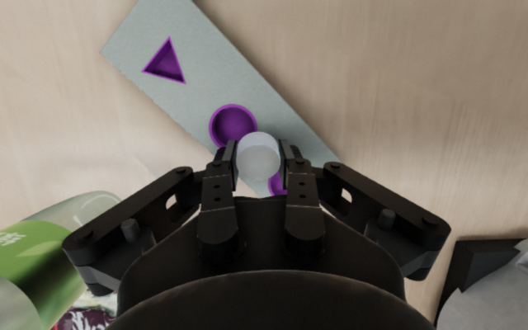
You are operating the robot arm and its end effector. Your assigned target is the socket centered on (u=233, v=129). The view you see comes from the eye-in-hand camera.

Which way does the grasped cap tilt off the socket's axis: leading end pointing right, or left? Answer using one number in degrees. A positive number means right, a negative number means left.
-0.3

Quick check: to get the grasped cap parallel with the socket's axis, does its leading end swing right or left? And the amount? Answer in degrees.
Right, 0.3°

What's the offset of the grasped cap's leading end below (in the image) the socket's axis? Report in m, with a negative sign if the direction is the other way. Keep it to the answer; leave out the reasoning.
0.015

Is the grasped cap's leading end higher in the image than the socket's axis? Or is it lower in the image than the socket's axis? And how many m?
Lower, 0.015 m

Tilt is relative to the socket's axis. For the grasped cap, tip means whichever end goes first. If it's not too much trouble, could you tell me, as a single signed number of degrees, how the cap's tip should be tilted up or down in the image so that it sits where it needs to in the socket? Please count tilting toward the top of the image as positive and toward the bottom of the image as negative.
-19.0°

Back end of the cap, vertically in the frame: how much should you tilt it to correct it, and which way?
19.0°, up
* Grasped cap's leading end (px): (257,150)
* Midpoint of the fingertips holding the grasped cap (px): (258,154)
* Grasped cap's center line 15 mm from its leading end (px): (258,161)
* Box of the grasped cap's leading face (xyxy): [237, 131, 278, 167]
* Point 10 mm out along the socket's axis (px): (231,130)
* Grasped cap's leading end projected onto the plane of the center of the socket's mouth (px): (257,148)
